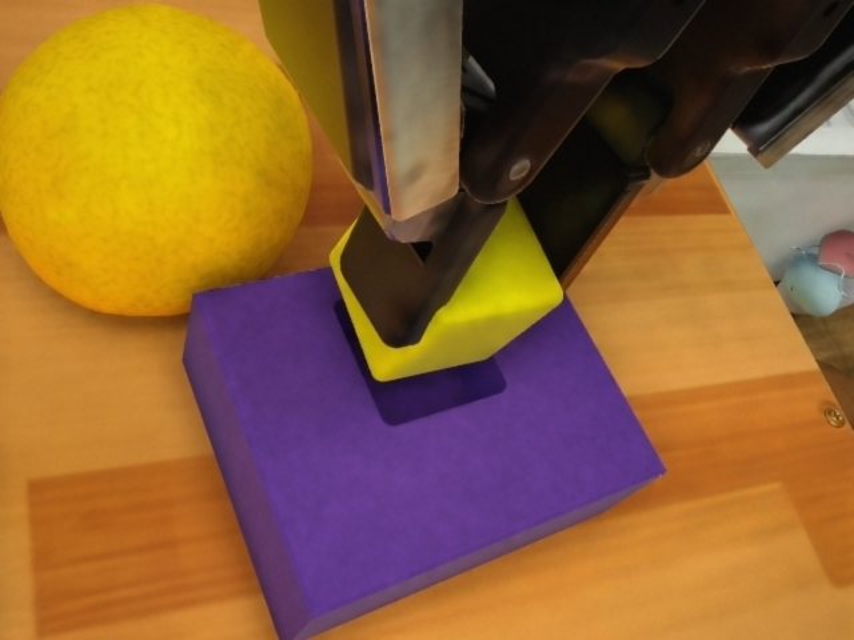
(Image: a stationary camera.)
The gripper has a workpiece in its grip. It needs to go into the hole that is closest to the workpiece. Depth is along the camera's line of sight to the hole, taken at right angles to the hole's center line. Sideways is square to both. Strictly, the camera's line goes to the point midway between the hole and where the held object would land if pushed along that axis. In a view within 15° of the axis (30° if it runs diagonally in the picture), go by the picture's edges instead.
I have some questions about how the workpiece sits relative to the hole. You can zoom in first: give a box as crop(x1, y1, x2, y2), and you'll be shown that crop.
crop(220, 80, 660, 520)
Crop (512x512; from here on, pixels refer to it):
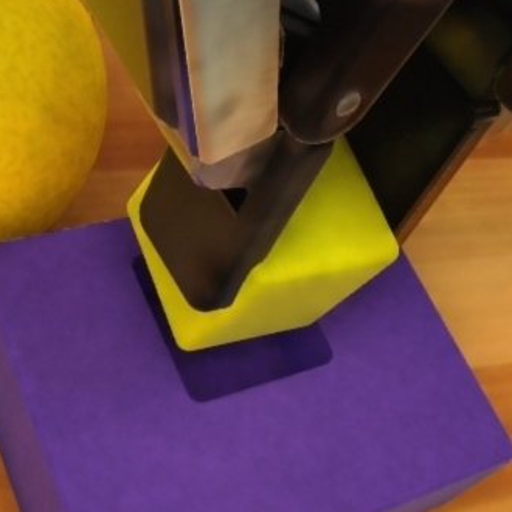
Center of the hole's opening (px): (233, 309)
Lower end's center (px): (217, 267)
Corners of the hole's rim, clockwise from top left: (127, 257), (268, 226), (337, 360), (192, 405)
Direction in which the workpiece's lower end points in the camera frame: [-0.47, 0.44, 0.77]
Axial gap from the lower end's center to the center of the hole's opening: 6.7 mm
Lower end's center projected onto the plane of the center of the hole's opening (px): (207, 286)
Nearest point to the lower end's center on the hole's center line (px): (245, 291)
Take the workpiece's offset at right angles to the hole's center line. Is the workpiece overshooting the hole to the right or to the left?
left
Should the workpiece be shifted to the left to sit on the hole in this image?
No
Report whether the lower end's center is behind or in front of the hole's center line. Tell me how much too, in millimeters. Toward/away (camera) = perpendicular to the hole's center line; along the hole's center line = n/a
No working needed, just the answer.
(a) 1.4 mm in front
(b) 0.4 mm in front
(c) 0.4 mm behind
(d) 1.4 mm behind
d
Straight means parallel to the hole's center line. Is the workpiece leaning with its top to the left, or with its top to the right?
Top to the right
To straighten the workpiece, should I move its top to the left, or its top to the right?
Top to the left
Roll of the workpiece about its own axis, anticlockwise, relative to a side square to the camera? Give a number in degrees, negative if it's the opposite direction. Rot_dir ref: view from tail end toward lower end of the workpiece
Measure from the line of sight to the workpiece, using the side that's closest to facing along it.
-29
